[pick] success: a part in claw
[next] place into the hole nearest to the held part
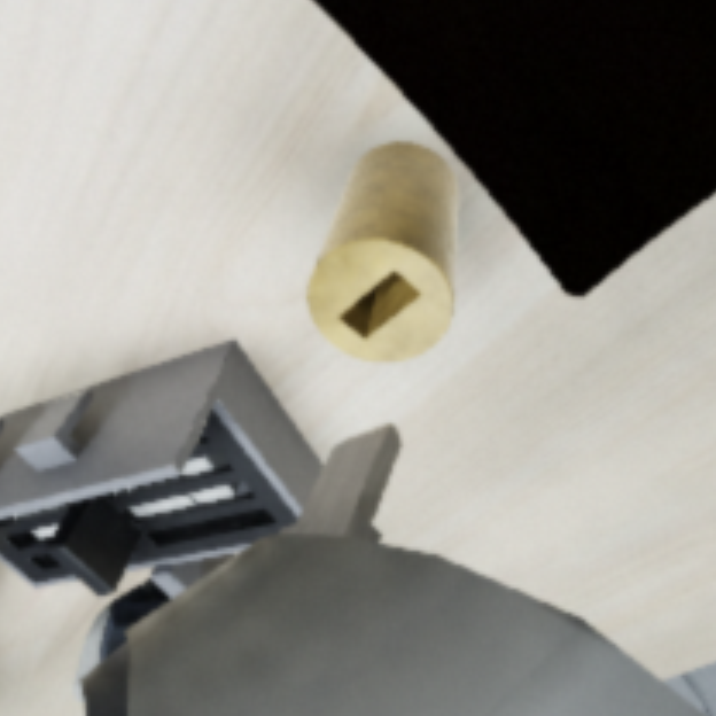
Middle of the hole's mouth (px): (378, 306)
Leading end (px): (372, 433)
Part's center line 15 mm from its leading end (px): (341, 504)
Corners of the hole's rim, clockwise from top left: (337, 317), (394, 269), (422, 294), (364, 339)
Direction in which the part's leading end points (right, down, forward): [0.31, -0.59, 0.75]
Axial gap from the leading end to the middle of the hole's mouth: 32.0 mm
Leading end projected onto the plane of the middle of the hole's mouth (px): (392, 319)
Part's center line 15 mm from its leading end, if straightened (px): (359, 507)
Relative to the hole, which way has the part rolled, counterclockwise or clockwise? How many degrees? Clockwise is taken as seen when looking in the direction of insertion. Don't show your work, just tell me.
Clockwise, 8 deg
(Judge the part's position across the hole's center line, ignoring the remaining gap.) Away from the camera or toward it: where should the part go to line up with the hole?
Toward it
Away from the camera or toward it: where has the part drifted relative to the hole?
Away from it
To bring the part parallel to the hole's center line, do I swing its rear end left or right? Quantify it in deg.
Right, 10 deg
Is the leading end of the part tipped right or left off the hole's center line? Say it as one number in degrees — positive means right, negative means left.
10
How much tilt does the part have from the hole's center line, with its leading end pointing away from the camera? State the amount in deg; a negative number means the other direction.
-2
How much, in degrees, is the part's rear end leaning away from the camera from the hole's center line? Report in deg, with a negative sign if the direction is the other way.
2
